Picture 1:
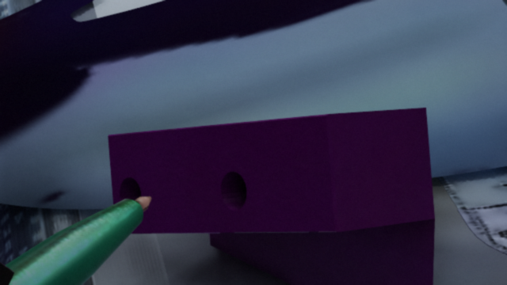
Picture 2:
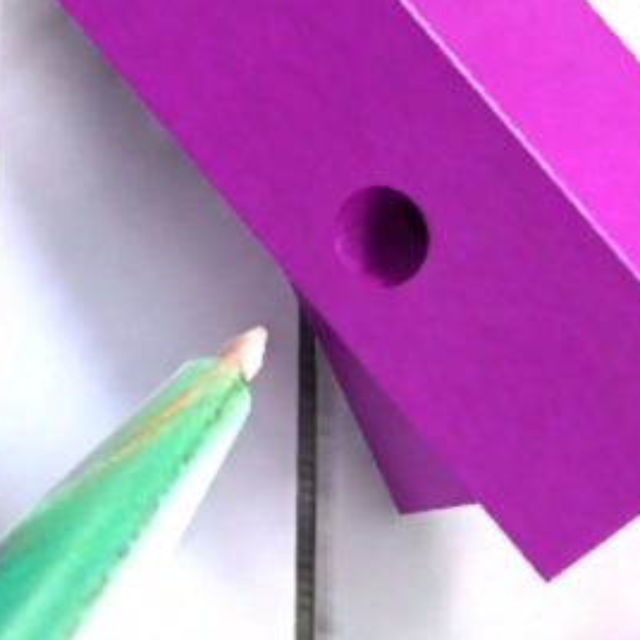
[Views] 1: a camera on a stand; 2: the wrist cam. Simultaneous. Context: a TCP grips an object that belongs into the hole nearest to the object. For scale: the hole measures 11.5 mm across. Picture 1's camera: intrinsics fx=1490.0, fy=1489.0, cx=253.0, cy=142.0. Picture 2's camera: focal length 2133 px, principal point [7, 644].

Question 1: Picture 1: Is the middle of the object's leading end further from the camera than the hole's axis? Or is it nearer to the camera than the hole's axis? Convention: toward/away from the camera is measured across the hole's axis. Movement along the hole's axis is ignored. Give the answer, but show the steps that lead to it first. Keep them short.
Picture 1: leading end at [149, 198], hole at [233, 191]
Picture 2: leading end at [261, 331], hole at [380, 237]
Let g be the gap along the axis, d the offset away from picture 1's camera, and s the offset downward in picture 1
s ≈ -0.6 mm
In picture 1 it looks 23.3 mm out along the axis: 0.76 g + 0.65 d = 23.3
In picture 2 it looks 2.6 mm across the axis (down is positive): -0.96 d + 0.28 s = 2.6
Solving: g = 33.1 mm, d = -2.9 mm
Final answer: Nearer
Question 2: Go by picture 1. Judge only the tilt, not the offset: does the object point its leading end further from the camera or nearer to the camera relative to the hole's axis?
Further
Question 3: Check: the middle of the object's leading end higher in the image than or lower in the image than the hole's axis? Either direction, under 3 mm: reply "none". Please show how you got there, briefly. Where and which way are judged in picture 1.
Leading end at [149, 198], hole at [233, 191]
Gap along the axis ≈ 32.9 mm
Pushed straight in, it lands at [239, 188]
Its miss has a component of 1.9 px toward the top of the picture
Scale that way ≈ 3.42 px/mm
Offset = 1.9 / 3.42 = 0.6 mm
Final answer: none
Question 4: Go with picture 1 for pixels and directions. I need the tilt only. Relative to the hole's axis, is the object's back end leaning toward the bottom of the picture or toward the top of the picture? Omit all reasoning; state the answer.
Down
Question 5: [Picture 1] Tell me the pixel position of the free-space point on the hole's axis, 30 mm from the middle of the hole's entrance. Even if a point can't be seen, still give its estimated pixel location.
[152, 199]
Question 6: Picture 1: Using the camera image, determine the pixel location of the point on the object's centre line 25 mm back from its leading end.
[97, 237]
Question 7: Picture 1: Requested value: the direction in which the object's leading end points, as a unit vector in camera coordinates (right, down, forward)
[0.50, -0.38, 0.78]
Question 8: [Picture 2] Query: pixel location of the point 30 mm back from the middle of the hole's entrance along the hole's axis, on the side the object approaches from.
[253, 306]
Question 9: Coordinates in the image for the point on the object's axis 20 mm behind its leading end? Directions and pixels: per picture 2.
[159, 462]
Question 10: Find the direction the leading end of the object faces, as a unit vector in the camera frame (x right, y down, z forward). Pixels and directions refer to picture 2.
[0.55, -0.70, 0.46]
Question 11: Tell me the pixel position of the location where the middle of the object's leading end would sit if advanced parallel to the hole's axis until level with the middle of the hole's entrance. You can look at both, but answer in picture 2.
[400, 252]
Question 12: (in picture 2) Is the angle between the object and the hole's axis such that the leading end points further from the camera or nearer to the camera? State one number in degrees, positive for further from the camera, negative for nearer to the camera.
-17
